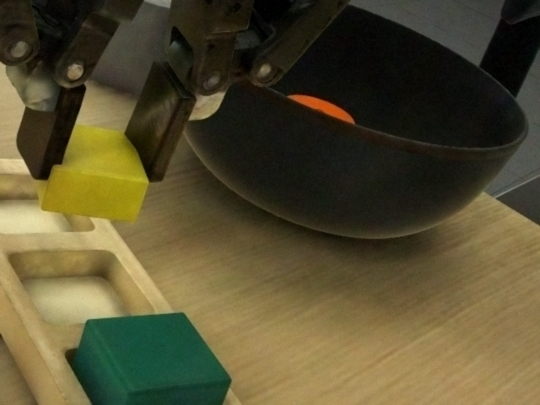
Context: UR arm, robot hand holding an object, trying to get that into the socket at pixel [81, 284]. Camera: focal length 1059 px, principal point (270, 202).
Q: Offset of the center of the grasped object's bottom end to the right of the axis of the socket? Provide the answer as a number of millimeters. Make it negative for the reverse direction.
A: -8.5

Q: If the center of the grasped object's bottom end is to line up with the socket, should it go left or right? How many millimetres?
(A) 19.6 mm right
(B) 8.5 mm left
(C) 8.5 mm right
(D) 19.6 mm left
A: C

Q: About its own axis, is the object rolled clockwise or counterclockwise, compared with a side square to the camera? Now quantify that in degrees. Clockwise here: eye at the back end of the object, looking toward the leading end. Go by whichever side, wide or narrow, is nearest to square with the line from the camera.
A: counterclockwise, 17.3°

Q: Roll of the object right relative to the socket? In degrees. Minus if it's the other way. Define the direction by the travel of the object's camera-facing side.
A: -13.3

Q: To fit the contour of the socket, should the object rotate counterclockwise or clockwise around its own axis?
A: counterclockwise

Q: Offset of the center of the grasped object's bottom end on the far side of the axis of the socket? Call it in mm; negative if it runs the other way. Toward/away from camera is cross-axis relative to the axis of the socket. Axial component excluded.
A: +18.6

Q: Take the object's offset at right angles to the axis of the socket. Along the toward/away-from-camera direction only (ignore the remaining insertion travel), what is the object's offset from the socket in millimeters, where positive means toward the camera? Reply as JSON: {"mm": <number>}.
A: {"mm": -18.6}

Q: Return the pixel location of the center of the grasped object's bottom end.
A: (81, 191)

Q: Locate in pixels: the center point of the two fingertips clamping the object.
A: (87, 167)

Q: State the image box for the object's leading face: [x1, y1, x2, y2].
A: [28, 159, 135, 224]

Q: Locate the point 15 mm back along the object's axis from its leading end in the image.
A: (93, 153)

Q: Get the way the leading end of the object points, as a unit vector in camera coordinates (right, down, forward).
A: [-0.34, 0.83, 0.45]

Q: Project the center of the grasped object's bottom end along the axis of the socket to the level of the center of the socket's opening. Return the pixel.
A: (65, 249)

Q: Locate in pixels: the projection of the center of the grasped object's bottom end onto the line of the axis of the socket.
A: (99, 225)

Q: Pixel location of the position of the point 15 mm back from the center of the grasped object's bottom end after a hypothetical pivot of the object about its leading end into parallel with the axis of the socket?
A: (92, 152)
